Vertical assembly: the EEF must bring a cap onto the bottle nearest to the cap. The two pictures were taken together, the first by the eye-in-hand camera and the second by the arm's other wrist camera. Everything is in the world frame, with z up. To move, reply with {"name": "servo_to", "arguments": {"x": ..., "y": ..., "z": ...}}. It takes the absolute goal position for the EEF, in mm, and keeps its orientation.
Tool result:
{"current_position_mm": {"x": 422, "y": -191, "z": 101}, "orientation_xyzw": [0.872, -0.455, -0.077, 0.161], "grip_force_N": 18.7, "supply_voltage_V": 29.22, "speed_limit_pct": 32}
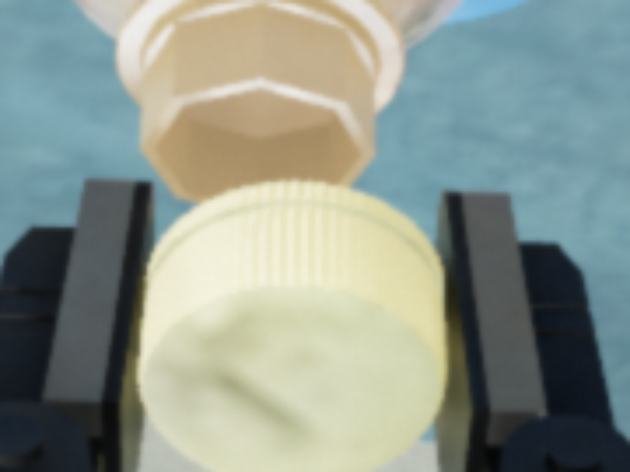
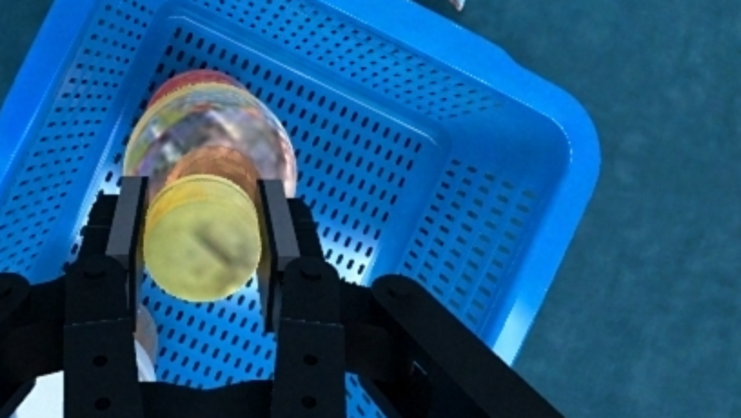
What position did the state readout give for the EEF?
{"x": 422, "y": -191, "z": 101}
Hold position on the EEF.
{"name": "servo_to", "arguments": {"x": 422, "y": -191, "z": 101}}
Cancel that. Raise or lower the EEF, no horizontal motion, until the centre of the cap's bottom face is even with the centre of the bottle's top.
{"name": "servo_to", "arguments": {"x": 422, "y": -191, "z": 82}}
